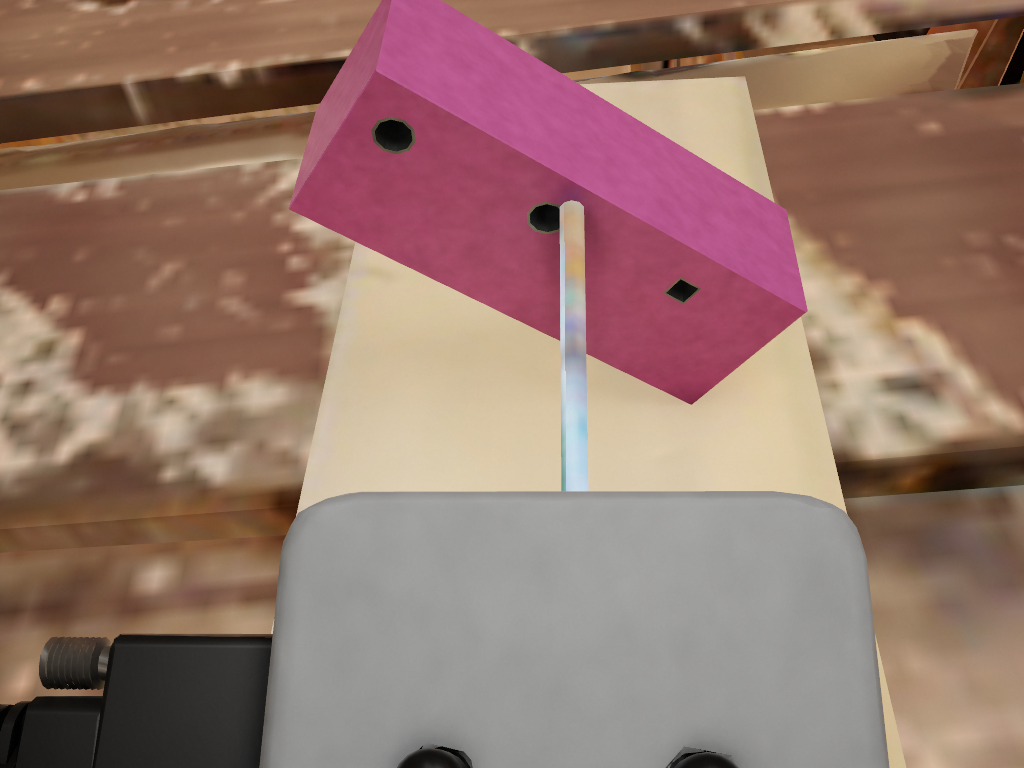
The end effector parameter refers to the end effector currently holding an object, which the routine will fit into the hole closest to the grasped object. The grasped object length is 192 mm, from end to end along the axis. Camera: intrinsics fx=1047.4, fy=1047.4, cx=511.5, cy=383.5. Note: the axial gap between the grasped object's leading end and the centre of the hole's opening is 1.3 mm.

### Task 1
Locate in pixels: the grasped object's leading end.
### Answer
(571, 205)
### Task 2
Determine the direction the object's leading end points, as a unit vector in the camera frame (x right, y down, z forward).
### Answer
[0.03, -0.81, 0.58]
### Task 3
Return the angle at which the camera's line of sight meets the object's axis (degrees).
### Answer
45°
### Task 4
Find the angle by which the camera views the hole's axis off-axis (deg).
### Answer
40°
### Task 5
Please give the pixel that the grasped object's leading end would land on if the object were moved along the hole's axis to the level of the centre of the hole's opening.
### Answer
(571, 201)
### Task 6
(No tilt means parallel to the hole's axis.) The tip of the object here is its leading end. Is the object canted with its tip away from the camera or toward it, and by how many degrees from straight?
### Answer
Tip toward the camera, 6°
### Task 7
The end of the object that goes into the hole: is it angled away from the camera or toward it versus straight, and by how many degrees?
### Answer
Toward the camera, 6°
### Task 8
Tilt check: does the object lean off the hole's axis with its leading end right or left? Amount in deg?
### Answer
Left, 1°
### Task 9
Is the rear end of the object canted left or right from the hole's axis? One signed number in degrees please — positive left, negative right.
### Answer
-1
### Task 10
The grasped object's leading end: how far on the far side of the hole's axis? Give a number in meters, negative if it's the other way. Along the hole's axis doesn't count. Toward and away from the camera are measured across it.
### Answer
-0.0055
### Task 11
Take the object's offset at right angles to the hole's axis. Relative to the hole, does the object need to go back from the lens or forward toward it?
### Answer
Back from the lens, 5.5 mm.
